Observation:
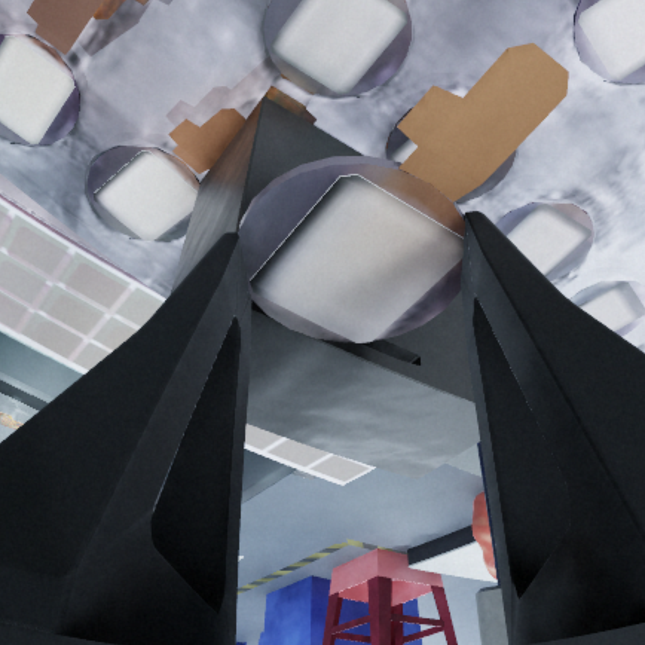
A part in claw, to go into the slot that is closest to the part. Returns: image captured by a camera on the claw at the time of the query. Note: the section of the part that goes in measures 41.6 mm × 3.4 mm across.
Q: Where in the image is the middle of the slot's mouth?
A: (347,330)
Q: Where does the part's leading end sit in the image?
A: (293,325)
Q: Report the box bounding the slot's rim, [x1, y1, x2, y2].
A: [265, 287, 420, 365]
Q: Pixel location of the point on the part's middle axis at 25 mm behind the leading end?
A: (366,246)
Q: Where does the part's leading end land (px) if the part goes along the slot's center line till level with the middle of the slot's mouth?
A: (275,343)
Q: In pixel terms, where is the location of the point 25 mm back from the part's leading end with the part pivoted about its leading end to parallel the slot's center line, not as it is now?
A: (370,250)
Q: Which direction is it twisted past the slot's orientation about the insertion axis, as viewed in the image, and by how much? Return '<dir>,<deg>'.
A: clockwise,2
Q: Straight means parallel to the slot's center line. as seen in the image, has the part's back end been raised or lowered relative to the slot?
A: it's been raised.
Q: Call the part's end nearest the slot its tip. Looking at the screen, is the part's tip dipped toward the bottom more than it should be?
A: Yes
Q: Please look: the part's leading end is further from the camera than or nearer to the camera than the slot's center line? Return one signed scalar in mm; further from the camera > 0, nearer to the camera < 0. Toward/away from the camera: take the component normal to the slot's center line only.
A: -19.7
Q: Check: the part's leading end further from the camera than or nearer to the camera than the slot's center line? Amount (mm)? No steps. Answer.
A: 19.7 mm nearer
